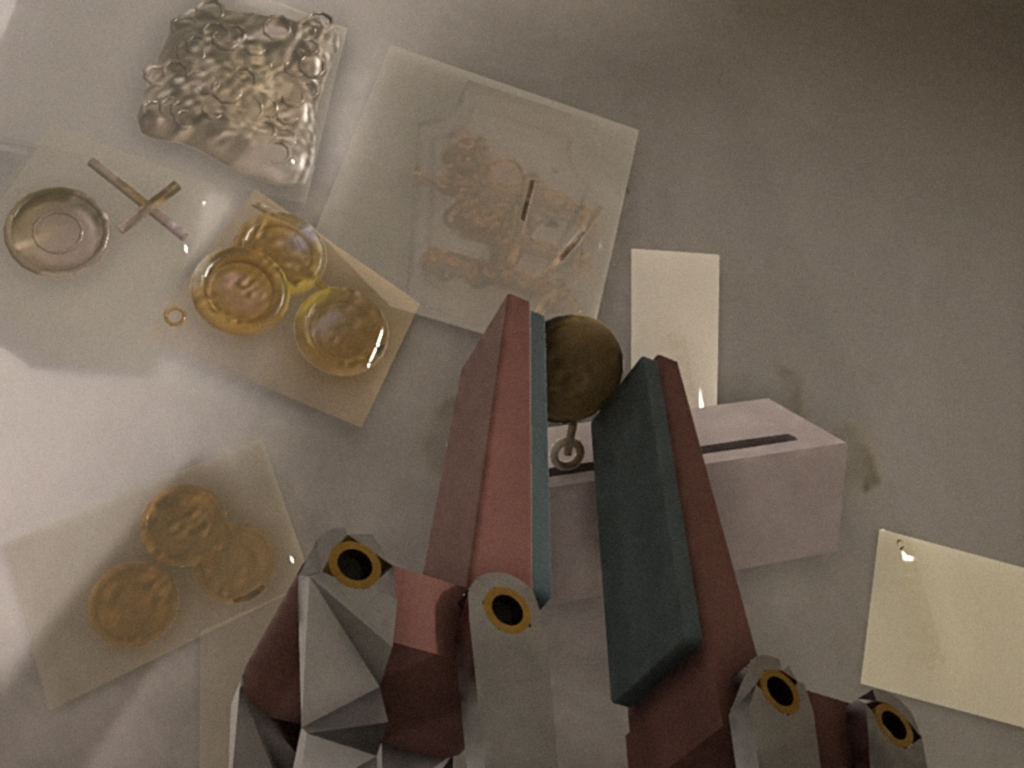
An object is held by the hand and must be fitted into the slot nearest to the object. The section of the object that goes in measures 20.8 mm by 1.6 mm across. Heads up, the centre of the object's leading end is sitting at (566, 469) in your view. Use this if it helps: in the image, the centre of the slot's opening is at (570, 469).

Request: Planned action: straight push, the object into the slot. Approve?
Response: Not yet. Tilt the object's back end 5.3° to the far side, pivoting on its leading end. Twist it 9.2° counterclockwise, as seen from its back end. Then push it straight in.
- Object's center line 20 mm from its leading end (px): (568, 374)
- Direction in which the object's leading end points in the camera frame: [0.01, 0.92, 0.40]
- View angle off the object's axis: 61.0°
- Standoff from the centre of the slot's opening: 0 mm
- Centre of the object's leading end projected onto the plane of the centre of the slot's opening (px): (566, 470)
